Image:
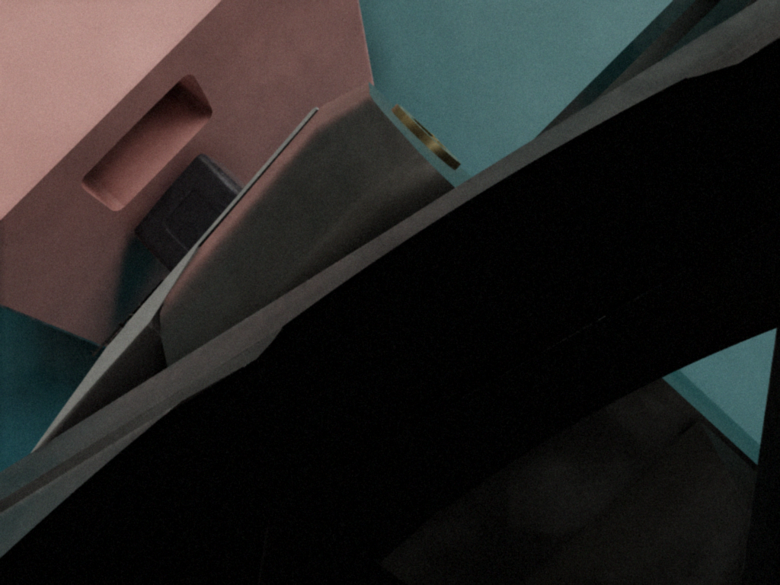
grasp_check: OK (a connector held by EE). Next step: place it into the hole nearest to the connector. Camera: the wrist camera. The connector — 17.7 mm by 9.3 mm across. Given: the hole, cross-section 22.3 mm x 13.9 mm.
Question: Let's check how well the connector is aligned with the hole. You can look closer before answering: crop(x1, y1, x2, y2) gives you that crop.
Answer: crop(0, 30, 340, 370)
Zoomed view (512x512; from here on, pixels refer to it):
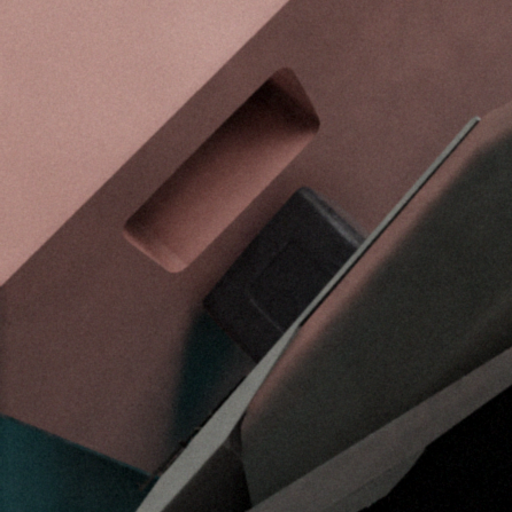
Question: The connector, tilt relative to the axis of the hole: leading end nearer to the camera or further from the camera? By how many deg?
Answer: 0°
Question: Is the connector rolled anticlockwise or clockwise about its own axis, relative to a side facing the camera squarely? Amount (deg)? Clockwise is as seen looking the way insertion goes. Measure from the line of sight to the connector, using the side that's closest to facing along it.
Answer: Anticlockwise, 13°
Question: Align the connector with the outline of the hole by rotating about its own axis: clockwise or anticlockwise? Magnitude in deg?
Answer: Clockwise, 14°
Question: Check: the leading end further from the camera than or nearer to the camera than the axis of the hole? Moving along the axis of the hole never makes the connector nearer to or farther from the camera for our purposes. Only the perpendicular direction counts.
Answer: Further
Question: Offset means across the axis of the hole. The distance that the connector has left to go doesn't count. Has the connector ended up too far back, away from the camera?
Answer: Yes
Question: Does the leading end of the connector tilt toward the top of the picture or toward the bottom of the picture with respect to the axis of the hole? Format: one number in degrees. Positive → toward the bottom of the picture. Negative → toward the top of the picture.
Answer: -3
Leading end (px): [267, 249]
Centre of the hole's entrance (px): [228, 174]
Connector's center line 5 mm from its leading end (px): [297, 280]
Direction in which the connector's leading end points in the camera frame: [-0.70, -0.68, 0.21]
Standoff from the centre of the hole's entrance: 1 mm
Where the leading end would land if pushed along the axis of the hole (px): [258, 241]
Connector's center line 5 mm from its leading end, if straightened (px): [299, 278]
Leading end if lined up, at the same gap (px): [238, 183]
